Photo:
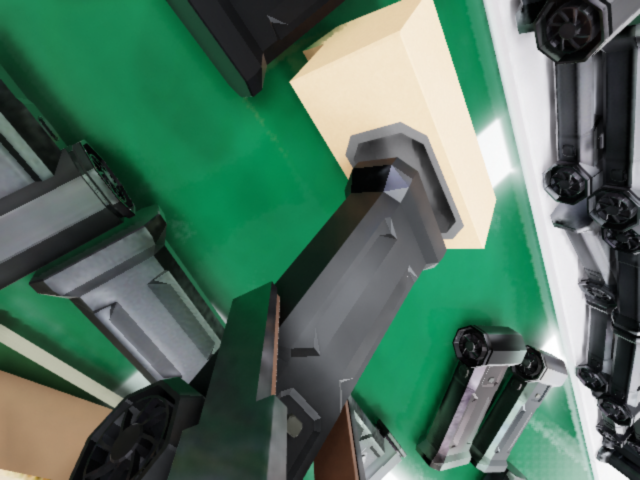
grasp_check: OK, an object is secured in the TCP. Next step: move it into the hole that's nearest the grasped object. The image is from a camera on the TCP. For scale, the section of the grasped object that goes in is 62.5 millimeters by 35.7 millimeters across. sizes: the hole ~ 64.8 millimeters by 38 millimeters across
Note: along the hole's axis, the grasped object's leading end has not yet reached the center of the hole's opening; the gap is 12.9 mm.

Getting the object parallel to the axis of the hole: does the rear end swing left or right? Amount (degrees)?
8° right
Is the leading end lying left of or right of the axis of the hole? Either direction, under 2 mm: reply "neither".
Right
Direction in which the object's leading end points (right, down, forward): [0.55, -0.67, 0.49]
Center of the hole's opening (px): (404, 190)
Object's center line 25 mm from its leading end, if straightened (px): (384, 250)
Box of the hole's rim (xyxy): [354, 133, 453, 234]
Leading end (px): (400, 212)
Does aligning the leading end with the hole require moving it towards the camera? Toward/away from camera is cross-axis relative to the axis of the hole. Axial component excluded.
Yes
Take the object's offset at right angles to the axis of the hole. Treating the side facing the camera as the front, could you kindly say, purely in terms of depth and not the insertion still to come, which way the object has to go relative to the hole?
Toward the front
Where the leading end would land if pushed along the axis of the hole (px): (408, 194)
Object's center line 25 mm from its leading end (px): (376, 246)
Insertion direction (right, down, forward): [0.43, -0.74, 0.52]
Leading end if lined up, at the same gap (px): (397, 208)
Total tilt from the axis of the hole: 8°
